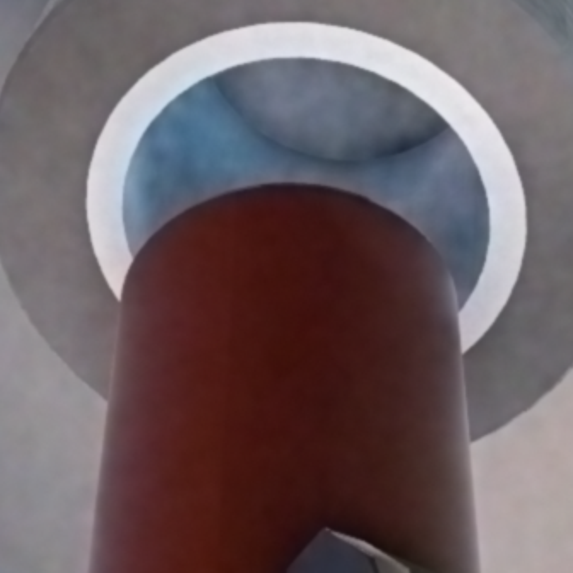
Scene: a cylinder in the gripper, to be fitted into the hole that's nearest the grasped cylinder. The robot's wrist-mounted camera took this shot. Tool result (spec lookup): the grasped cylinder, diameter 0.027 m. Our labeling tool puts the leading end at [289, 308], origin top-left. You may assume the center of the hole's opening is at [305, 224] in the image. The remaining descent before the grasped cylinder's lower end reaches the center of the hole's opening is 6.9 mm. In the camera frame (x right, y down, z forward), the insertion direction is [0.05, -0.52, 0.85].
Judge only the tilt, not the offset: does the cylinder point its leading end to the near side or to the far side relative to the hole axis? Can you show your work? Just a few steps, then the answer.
If it were straight, the cylinder would be seen about 34° from end-on
It's seen about 43° from end-on
Its back end leans 43 - 34 = 9° to the far side, so its leading end points to the near side
Final answer: near side
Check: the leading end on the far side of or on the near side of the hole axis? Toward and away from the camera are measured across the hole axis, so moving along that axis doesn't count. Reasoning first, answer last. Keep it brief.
Leading end at [289, 308], hole at [305, 224]
Gap along the axis ≈ 6.9 mm
Pushed straight in, it lands at [299, 262]
Its miss has a component of 38.8 px to the far side
Scale that way ≈ 10.15 px/mm
Offset = 38.8 / 10.15 = 3.8 mm
Final answer: far side
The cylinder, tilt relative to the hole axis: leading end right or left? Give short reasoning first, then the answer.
Leading end at [289, 308]
20 mm back along its center line: [286, 497]
If it were straight, that would be at [258, 464]
The difference has a component of 35.0 px right
At about 13.99 px/mm, that's 35.0 / 13.99 = 2.5 mm
Its back end leans asin(2.5 / 20) = 7° that way, so its leading end points left
Final answer: left
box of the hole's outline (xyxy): [122, 57, 489, 373]
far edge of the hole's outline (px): [275, 370]
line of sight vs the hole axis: 32 degrees
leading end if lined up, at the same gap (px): [296, 269]
